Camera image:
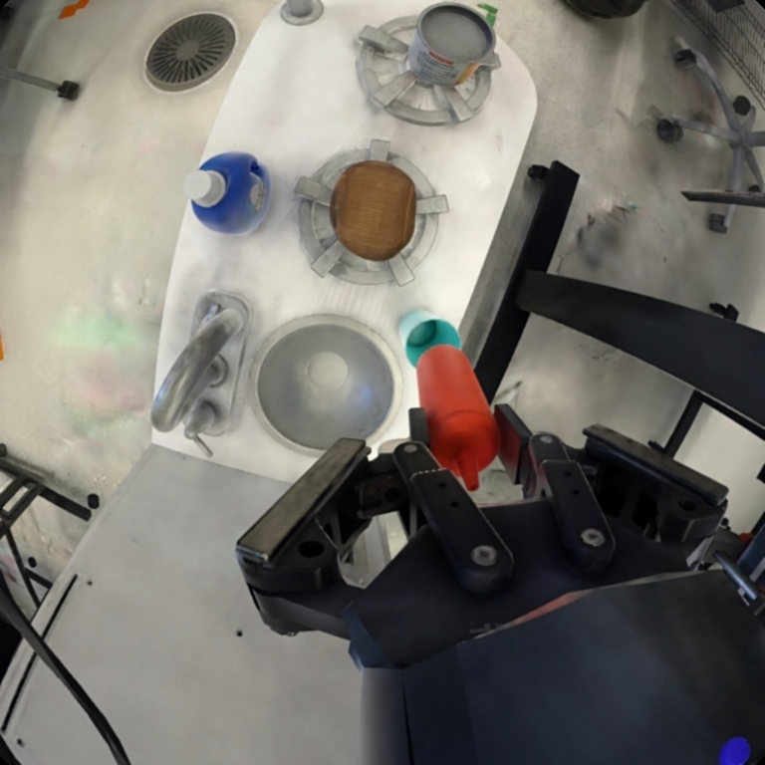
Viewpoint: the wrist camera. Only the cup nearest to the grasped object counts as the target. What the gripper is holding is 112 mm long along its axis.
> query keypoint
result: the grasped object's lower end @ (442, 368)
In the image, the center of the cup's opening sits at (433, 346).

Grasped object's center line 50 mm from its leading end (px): (453, 407)
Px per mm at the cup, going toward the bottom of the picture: 1.1
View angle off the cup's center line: 22 degrees
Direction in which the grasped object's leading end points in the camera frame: [0.04, -0.43, 0.90]
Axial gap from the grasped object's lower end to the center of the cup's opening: 75 mm
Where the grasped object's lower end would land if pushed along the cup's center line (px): (419, 338)
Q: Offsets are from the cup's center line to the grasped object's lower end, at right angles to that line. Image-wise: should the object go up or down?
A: Down
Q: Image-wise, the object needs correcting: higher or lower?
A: Lower
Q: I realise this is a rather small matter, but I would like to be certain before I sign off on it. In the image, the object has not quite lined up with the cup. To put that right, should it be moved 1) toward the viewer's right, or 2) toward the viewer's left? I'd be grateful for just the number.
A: 1
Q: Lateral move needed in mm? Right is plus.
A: 13 mm
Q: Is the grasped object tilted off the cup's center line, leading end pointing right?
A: Yes
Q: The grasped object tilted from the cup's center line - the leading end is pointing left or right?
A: Right
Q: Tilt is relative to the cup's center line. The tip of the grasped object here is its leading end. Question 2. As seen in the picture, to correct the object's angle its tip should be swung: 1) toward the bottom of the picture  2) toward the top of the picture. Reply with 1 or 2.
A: 1
